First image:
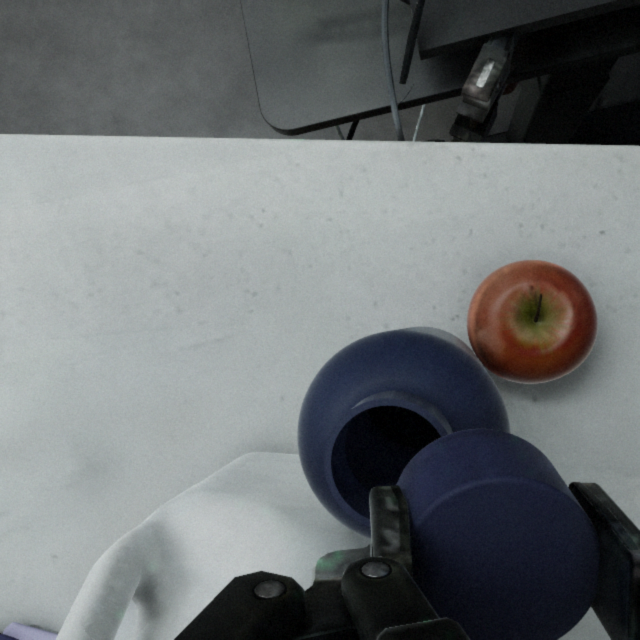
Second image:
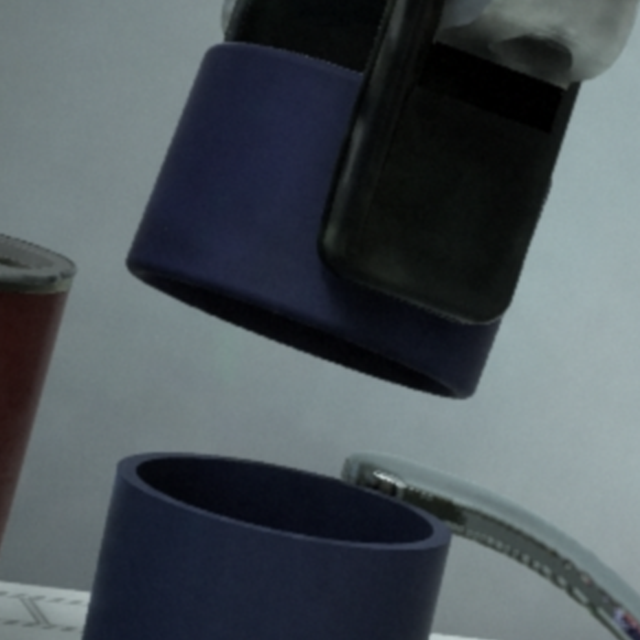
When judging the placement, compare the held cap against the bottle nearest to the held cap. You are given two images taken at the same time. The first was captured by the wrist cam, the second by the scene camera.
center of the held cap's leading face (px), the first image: (477, 507)
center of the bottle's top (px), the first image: (389, 464)
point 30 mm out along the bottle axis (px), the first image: (377, 491)
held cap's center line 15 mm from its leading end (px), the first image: (489, 539)
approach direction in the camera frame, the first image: [0.19, 0.00, 0.98]
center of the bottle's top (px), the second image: (285, 499)
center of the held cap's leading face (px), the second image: (297, 336)
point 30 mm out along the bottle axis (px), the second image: (344, 224)
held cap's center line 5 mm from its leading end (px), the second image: (312, 295)
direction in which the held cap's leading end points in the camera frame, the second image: [-0.35, 0.93, -0.08]
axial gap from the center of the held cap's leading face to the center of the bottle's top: 13.9 mm
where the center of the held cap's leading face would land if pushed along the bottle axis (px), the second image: (272, 454)
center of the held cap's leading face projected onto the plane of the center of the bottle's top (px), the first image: (475, 493)

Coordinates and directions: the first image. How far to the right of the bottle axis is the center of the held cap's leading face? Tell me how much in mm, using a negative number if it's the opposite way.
23.0

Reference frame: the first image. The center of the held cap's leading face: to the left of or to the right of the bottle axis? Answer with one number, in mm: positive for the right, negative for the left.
23.0

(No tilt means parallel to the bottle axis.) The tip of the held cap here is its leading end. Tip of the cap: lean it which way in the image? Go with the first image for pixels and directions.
Right

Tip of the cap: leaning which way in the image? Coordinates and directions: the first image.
Left

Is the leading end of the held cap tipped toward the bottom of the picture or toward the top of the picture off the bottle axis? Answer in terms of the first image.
up

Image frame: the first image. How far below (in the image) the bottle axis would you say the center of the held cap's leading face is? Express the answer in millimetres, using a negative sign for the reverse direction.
6.8
